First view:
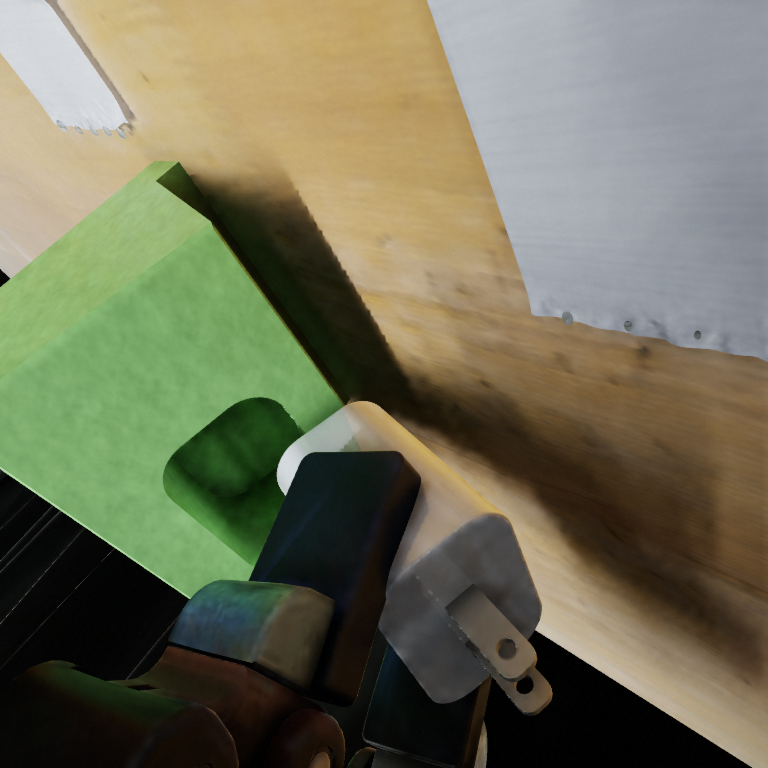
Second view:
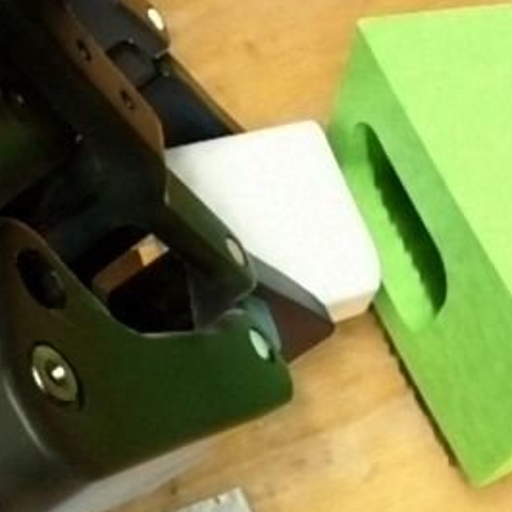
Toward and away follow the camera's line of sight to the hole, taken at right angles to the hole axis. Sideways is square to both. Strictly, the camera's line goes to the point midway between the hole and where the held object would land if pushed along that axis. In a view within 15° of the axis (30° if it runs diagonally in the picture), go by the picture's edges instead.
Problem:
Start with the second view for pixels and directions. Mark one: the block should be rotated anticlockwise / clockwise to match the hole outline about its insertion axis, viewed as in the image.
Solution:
anticlockwise
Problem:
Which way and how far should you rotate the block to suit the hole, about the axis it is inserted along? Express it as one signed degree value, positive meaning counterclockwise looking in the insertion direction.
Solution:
+6°
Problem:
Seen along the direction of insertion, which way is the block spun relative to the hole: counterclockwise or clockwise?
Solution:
It's spun clockwise.
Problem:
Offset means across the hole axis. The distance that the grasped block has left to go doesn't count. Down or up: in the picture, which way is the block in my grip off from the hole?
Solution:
up
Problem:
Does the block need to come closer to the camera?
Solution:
Yes.
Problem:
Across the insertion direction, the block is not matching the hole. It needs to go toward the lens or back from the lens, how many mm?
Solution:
Toward the lens, 19.7 mm.
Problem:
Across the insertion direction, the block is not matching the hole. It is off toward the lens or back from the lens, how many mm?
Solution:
Back from the lens, 19.7 mm.
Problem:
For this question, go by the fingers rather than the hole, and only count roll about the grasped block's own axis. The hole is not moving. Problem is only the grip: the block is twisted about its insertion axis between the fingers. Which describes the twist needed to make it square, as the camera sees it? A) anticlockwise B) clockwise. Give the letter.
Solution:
A
